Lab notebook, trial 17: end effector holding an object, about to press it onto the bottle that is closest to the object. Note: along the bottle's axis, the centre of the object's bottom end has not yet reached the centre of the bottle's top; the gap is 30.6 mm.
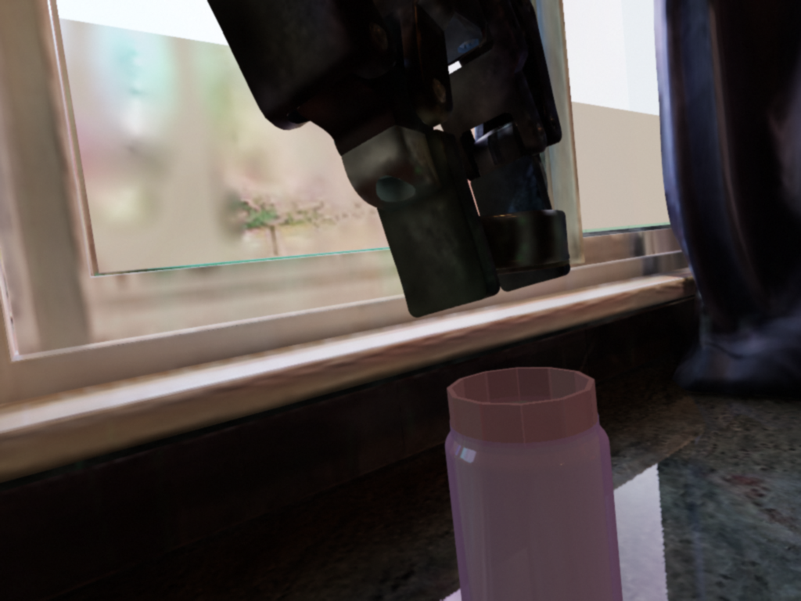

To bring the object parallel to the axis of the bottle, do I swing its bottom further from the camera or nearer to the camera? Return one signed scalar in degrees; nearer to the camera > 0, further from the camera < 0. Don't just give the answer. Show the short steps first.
If it were straight, the object would be seen about 88° from end-on
It's seen about 88° from end-on
Its rear end leans 88 - 88 = 0°
Answer: 0
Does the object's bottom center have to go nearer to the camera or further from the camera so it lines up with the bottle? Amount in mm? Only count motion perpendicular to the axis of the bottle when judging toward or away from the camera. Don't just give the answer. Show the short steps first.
Bottom at [483, 272], bottle at [518, 383]
Gap along the axis ≈ 30.6 mm
Pushed straight on, it lands at [494, 382]
Its miss has a component of 2.8 px further from the camera
Scale that way ≈ 0.94 px/mm
Offset = 2.8 / 0.94 = 3.0 mm
Answer: 3.0 mm nearer
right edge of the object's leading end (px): [569, 263]
